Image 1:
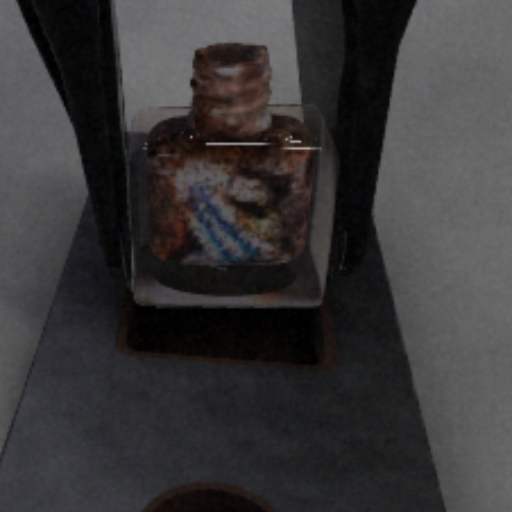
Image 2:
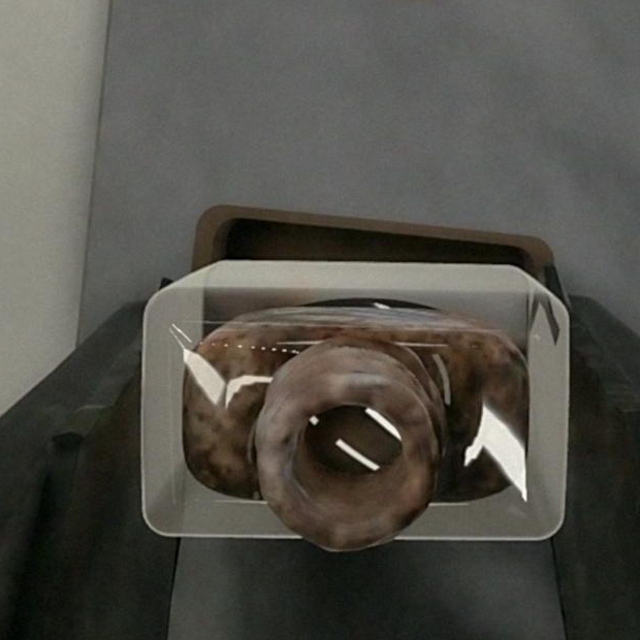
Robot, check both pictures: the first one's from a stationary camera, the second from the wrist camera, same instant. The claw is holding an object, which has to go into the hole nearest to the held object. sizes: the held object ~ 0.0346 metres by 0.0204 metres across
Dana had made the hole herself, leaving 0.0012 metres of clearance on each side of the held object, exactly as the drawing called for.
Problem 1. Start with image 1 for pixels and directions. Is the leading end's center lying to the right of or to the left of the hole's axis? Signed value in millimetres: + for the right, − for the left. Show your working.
Leading end at (224, 278), hole at (224, 316)
Gap along the axis ≈ 8.3 mm
Pushed straight in, it lands at (223, 310)
Its miss has a component of 1.5 px to the left
Scale that way ≈ 5.13 px/mm
Offset = 1.5 / 5.13 = 0.3 mm
Answer: -0.3

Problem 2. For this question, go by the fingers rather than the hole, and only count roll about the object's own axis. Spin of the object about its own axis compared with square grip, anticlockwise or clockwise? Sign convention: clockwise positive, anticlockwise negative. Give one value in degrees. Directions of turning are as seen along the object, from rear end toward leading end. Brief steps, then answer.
Across its leading end, its midline runs from (135, 277) to (315, 278)
Square in the fingers, that would run from (135, 280) to (314, 276)
So it's rolled about 2° clockwise
Answer: 2

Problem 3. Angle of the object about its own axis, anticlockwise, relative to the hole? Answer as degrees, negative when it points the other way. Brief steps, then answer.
Across its leading end, its midline runs from (135, 277) to (315, 278)
Matched to the hole, that would run from (136, 273) to (316, 283)
So it's rolled about 5° anticlockwise
Answer: 5

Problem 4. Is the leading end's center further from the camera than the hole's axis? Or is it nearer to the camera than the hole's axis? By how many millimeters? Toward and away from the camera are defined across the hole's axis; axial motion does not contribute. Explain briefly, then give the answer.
Leading end at (224, 278), hole at (224, 316)
Gap along the axis ≈ 8.3 mm
Pushed straight in, it lands at (223, 310)
Its miss has a component of 5.9 px further from the camera
Scale that way ≈ 3.39 px/mm
Offset = 5.9 / 3.39 = 1.7 mm
Answer: further, 1.7 mm

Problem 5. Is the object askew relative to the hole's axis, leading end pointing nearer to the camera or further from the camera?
nearer

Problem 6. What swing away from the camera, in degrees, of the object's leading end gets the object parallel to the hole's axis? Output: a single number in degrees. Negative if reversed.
2
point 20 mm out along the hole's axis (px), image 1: (227, 234)
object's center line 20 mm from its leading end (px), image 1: (226, 189)
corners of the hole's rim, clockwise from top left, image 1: (138, 274), (317, 285), (327, 366), (123, 350)
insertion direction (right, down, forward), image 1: [0.08, 0.84, 0.54]
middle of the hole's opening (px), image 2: (367, 330)
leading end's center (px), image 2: (366, 355)
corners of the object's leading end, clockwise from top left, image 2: (206, 259), (528, 264), (524, 450), (204, 446)
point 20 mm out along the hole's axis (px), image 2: (361, 353)
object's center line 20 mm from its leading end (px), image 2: (360, 391)
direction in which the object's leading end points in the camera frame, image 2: [-0.02, -0.05, 1.00]
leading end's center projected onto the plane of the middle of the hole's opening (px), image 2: (368, 346)
